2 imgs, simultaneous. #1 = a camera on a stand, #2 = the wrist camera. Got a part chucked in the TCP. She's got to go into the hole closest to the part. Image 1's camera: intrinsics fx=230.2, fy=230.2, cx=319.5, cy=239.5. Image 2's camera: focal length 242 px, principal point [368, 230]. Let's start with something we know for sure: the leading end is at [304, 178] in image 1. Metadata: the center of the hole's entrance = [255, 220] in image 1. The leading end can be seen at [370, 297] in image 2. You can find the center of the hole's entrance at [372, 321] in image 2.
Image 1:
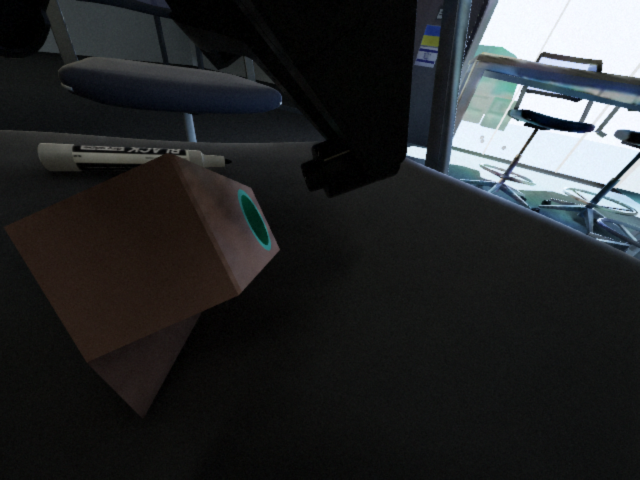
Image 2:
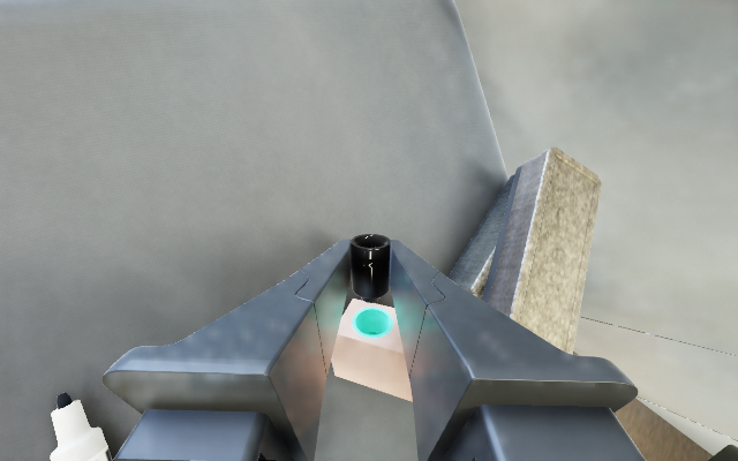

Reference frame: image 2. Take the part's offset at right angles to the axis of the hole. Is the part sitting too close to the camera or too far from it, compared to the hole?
Too close

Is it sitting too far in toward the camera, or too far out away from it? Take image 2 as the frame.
Too far in toward the camera

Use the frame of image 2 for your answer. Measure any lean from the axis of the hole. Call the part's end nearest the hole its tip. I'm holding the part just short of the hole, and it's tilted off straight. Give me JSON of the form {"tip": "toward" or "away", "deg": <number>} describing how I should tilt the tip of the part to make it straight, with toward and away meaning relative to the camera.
{"tip": "away", "deg": 4.3}

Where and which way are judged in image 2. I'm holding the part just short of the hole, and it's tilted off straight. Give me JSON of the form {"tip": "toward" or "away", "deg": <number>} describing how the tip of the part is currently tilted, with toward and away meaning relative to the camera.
{"tip": "toward", "deg": 4.3}
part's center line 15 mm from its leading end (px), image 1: [347, 163]
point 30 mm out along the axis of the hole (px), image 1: [337, 184]
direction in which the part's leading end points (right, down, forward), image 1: [-0.94, 0.34, -0.02]
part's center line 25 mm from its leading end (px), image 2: [370, 249]
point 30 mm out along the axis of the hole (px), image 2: [373, 274]
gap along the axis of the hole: 21 mm
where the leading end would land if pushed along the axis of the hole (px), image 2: [370, 329]
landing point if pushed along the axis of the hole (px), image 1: [247, 204]

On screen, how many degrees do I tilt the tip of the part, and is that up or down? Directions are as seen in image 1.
4.1°, down

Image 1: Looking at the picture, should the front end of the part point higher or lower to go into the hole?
lower
